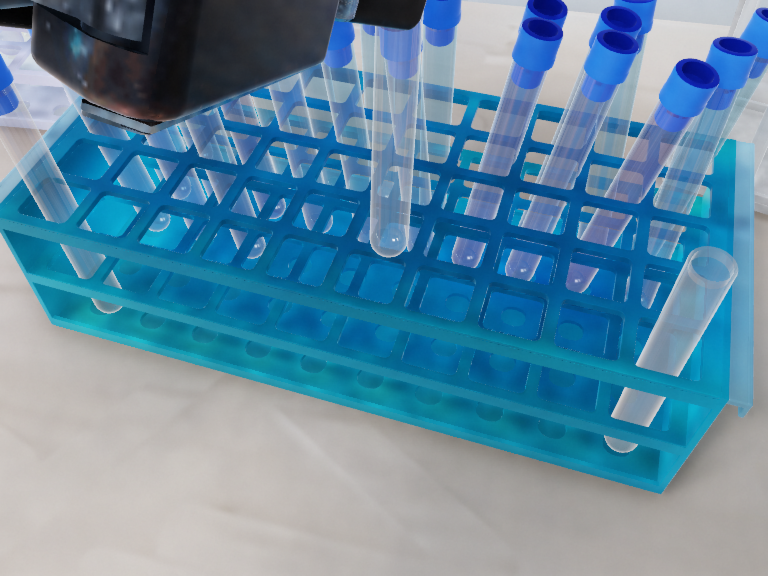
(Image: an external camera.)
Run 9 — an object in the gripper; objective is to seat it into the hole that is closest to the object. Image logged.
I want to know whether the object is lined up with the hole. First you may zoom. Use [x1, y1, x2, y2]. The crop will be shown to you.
[270, 130, 530, 390]
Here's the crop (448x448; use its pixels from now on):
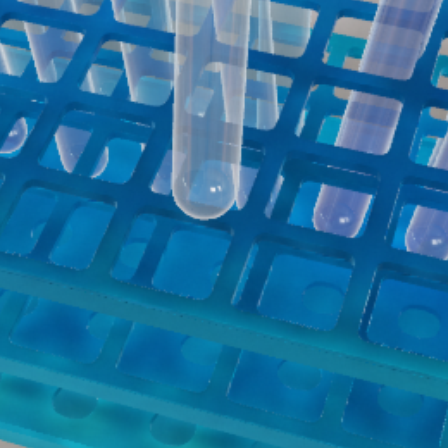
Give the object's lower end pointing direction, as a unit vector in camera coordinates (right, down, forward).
[-0.03, 0.76, 0.64]
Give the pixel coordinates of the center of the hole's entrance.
[172, 250]
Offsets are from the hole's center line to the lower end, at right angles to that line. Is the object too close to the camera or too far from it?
Too far
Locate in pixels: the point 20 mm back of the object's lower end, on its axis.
[208, 118]
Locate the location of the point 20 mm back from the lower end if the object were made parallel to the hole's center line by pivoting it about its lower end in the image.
[203, 133]
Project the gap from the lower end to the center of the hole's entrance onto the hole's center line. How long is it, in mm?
5.9 mm
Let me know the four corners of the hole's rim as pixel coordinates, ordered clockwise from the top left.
[139, 203], [237, 225], [207, 301], [105, 276]
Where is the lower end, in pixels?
[203, 212]
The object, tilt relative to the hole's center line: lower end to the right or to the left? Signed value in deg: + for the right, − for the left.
-2.5
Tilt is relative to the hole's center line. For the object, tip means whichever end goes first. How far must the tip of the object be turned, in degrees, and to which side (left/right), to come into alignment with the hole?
2.5 degrees, right
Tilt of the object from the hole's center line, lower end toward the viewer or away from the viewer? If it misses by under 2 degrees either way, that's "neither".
toward
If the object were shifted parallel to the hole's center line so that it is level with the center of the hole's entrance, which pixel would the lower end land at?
[203, 234]
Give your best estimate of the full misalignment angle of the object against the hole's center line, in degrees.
11.5 degrees
